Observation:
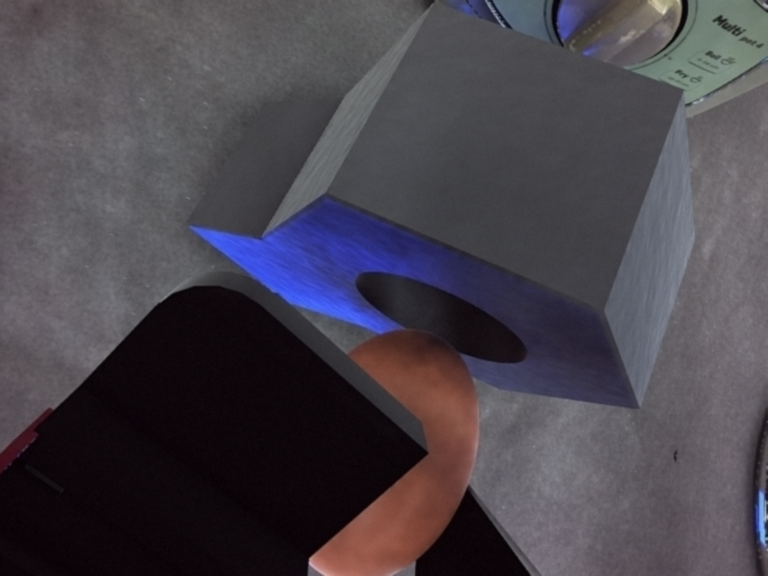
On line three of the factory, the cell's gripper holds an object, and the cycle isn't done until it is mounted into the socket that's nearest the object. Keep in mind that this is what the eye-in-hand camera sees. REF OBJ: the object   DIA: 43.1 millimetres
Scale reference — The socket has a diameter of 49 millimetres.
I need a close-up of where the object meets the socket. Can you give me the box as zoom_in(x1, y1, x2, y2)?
zoom_in(180, 156, 600, 576)
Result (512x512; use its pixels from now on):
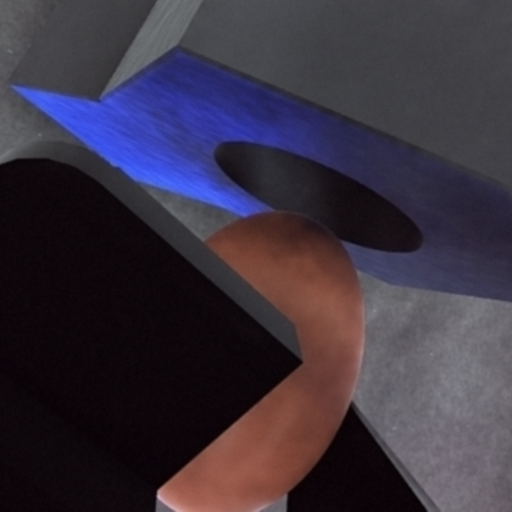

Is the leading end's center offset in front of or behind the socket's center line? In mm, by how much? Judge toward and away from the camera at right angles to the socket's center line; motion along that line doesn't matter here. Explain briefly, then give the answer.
Leading end at (309, 220), socket at (314, 200)
Gap along the axis ≈ 4.6 mm
Pushed straight in, it lands at (318, 201)
Its miss has a component of 0.5 px toward the viewer
Scale that way ≈ 1.25 px/mm
Offset = 0.5 / 1.25 = 0.4 mm
Final answer: 0.4 mm in front

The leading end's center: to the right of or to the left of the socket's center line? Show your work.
Leading end at (309, 220), socket at (314, 200)
Gap along the axis ≈ 4.6 mm
Pushed straight in, it lands at (318, 201)
Its miss has a component of 4.2 px to the right
Scale that way ≈ 4.64 px/mm
Offset = 4.2 / 4.64 = 0.9 mm
Final answer: Right

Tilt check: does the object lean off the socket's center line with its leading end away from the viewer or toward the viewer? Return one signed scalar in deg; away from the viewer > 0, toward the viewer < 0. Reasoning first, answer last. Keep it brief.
Leading end at (309, 220)
50 mm back along its center line: (204, 450)
If it were straight, that would be at (205, 448)
The difference has a component of 2.4 px toward the viewer
At about 0.63 px/mm, that's 2.4 / 0.63 = 3.8 mm
Its rear end leans asin(3.8 / 50) = 4° that way, so its leading end points away from the viewer
Final answer: 4

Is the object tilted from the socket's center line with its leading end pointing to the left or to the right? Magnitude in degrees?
0 deg

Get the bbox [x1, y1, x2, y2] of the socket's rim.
[213, 141, 423, 252]

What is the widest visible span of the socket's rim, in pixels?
229

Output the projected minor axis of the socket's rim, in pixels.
63

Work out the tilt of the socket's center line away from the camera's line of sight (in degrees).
74

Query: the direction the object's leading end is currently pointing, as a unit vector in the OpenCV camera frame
[0.43, -0.83, 0.35]
